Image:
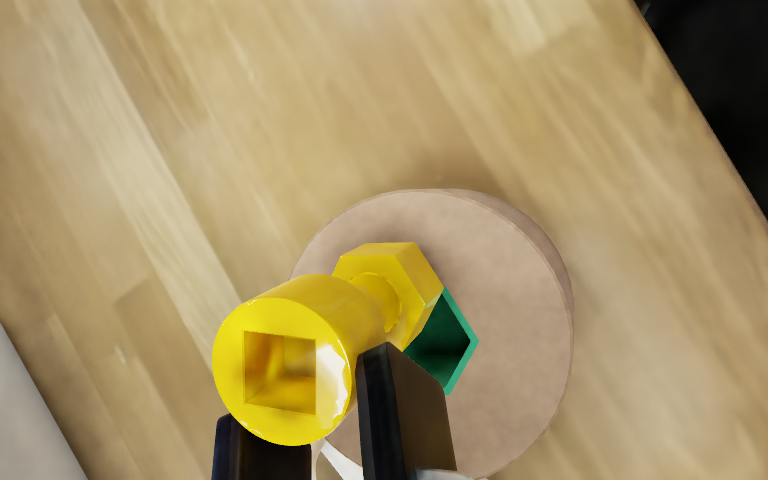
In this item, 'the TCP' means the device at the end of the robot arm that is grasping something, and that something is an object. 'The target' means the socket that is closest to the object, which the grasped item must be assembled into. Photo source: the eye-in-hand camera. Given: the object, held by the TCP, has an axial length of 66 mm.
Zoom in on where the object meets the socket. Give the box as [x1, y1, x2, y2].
[270, 110, 640, 480]
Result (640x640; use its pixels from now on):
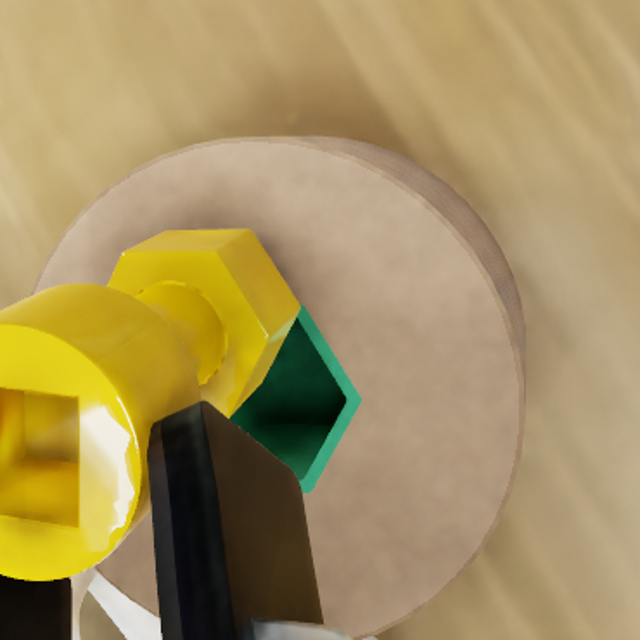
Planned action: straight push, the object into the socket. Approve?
No. Tilt the object's tail end 3° right and 6° up in the image, pivoting on its leading end. Move the object 6 mm right and 15 mm down in the image. Then guide it straight in.
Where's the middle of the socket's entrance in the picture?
(253, 398)
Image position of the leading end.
(213, 306)
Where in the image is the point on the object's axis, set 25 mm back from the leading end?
(157, 349)
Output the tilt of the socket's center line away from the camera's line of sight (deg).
19
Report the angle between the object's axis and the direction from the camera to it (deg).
23
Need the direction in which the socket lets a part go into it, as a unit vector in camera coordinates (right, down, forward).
[0.28, -0.08, 0.96]
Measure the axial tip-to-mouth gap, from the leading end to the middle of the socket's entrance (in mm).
2
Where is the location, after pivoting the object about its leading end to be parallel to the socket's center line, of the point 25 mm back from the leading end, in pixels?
(165, 332)
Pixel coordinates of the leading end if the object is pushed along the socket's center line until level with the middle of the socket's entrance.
(217, 304)
